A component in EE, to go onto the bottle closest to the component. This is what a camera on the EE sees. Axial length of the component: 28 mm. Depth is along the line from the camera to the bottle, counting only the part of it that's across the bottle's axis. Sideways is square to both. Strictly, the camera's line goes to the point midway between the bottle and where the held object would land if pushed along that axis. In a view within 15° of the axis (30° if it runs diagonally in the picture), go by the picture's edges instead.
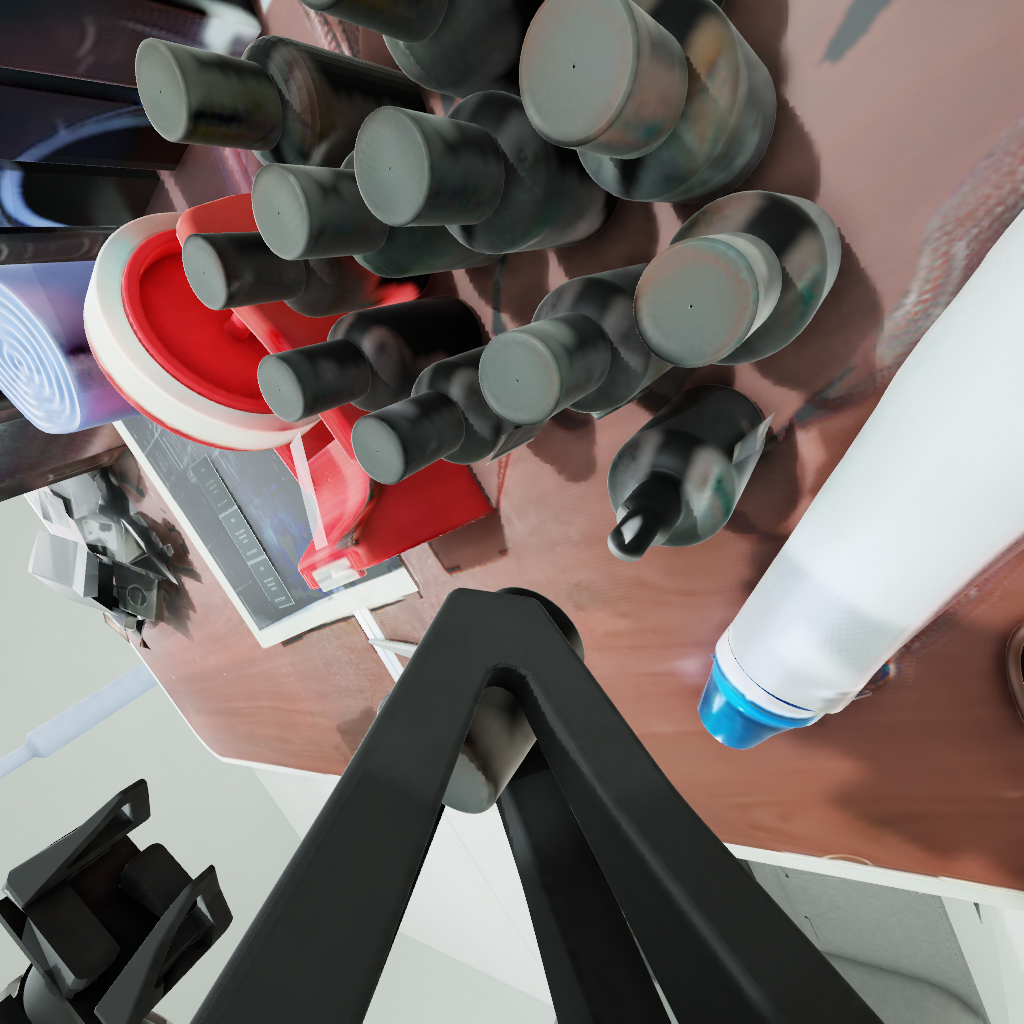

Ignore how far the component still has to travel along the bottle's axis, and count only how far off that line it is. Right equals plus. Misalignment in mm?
-3.3 mm
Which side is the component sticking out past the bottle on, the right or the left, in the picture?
left
